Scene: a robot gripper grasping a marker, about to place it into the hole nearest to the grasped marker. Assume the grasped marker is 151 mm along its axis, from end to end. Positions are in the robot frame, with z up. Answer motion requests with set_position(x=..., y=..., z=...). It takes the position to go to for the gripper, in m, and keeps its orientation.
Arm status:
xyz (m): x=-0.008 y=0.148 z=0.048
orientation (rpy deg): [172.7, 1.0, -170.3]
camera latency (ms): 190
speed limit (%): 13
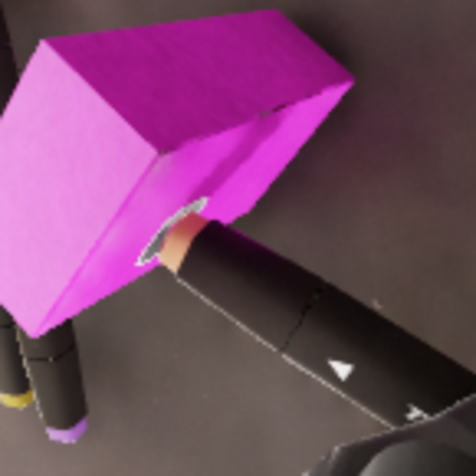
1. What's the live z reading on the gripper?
0.048 m
